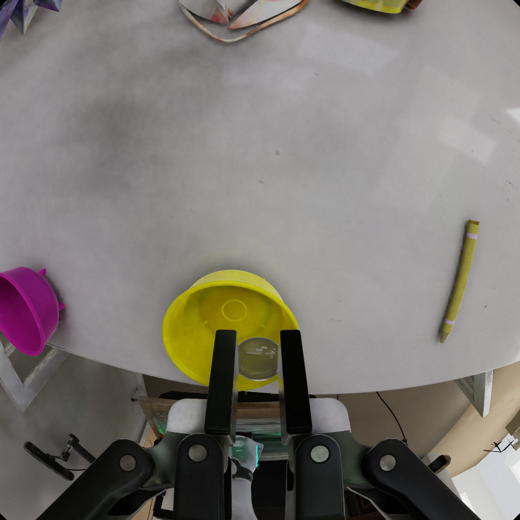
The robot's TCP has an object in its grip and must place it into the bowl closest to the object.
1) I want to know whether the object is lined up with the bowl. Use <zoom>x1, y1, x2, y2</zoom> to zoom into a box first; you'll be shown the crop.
<zoom>150, 180, 460, 490</zoom>
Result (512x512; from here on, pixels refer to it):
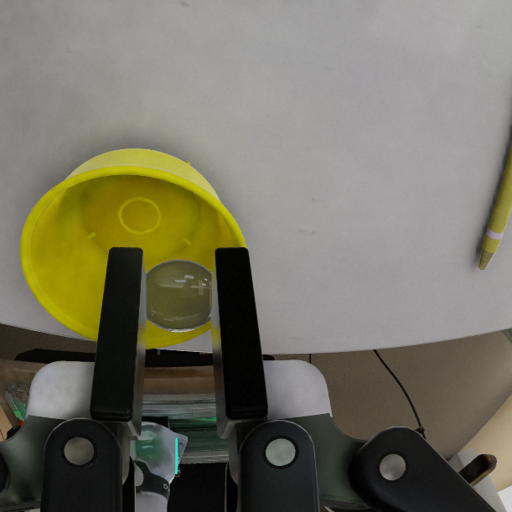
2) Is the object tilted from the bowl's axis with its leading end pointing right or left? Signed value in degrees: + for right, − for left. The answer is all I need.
1
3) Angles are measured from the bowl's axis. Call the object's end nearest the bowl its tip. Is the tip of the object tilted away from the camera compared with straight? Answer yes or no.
yes
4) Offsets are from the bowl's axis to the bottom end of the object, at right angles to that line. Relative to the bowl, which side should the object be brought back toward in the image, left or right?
Left
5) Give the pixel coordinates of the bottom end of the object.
(179, 290)
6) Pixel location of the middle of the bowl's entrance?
(131, 274)
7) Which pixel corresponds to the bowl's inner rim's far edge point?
(131, 346)
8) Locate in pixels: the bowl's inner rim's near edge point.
(133, 175)
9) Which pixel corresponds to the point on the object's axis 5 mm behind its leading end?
(179, 301)
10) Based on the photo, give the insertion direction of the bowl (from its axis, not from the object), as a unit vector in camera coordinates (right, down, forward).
[-0.02, -0.32, 0.95]
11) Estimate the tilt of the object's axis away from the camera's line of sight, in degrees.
30 degrees
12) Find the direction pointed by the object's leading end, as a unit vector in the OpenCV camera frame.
[-0.02, -0.14, 0.99]
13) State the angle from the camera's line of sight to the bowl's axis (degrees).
39 degrees
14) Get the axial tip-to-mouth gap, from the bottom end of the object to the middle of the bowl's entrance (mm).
6 mm
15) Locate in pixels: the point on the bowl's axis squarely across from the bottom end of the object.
(129, 289)
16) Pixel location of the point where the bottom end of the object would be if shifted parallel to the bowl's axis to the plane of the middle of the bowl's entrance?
(178, 275)
